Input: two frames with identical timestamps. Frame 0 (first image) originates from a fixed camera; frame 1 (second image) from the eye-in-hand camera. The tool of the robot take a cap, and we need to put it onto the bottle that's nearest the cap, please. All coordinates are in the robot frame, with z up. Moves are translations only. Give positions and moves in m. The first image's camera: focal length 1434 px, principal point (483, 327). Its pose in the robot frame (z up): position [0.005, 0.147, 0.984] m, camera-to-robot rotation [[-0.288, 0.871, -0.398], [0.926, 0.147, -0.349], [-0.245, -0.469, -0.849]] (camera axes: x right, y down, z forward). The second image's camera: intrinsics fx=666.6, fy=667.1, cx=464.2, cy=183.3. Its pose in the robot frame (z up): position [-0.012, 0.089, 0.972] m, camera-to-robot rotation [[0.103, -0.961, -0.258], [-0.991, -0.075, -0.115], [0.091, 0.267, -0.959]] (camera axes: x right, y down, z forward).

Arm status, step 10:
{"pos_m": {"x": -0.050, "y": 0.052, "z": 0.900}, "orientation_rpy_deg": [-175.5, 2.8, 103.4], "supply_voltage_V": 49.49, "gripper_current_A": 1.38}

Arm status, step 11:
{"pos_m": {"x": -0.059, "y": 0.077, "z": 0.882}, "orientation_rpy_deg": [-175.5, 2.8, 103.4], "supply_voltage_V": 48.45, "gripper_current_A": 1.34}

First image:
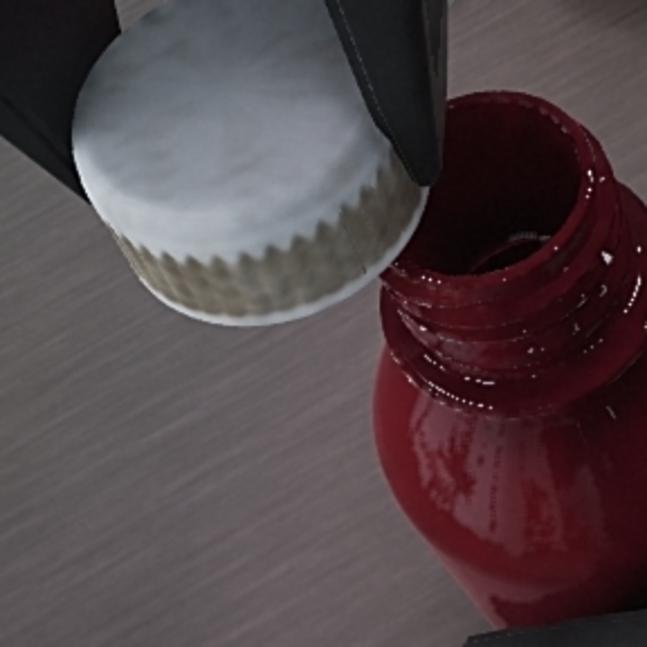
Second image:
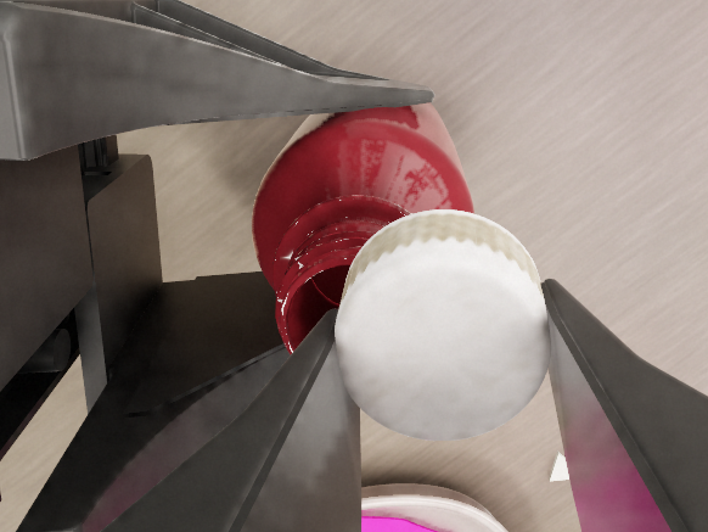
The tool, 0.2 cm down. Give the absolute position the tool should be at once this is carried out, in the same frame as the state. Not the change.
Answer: {"x": -0.059, "y": 0.077, "z": 0.880}
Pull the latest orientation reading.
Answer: [-175.5, 2.8, 103.4]
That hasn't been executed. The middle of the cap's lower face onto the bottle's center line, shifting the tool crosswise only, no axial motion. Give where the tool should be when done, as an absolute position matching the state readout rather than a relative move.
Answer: {"x": -0.070, "y": 0.091, "z": 0.882}
